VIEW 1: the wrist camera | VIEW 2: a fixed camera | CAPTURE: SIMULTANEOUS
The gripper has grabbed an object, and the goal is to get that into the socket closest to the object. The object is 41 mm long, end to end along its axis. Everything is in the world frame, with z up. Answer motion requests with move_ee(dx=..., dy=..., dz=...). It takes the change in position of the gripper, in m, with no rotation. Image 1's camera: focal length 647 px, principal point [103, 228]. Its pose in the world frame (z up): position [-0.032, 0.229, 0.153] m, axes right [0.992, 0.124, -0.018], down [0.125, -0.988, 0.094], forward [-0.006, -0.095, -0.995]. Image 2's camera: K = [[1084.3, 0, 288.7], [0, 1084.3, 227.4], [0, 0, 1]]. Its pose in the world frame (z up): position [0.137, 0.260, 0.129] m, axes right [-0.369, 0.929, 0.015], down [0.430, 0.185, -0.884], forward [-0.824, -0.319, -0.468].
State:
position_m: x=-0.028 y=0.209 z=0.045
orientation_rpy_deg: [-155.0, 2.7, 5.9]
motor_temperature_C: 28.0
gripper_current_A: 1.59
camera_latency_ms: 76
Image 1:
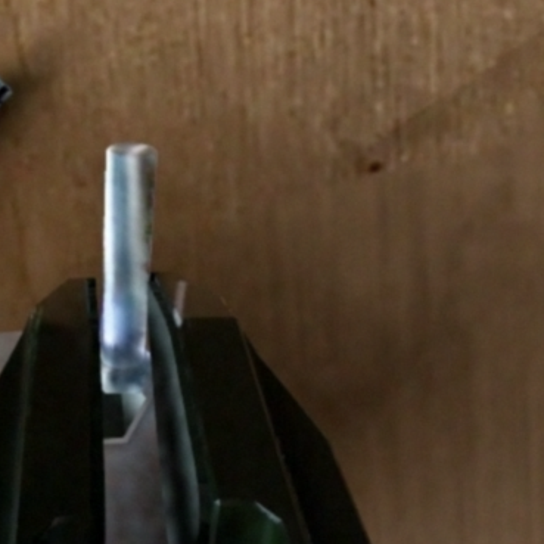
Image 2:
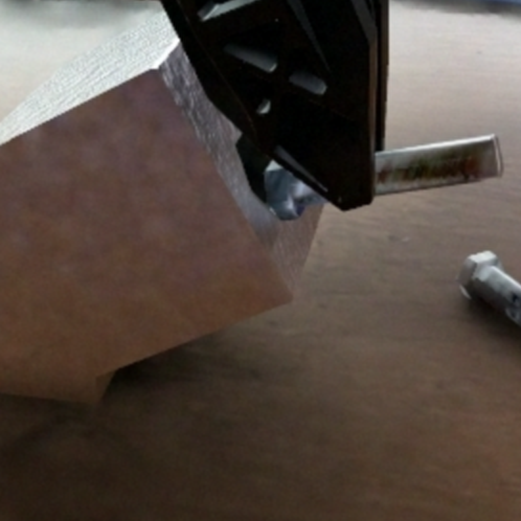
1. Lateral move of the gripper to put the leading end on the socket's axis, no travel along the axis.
move_ee(dx=-0.004, dy=-0.002, dz=0.002)
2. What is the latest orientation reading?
[-155.0, 2.7, 5.9]
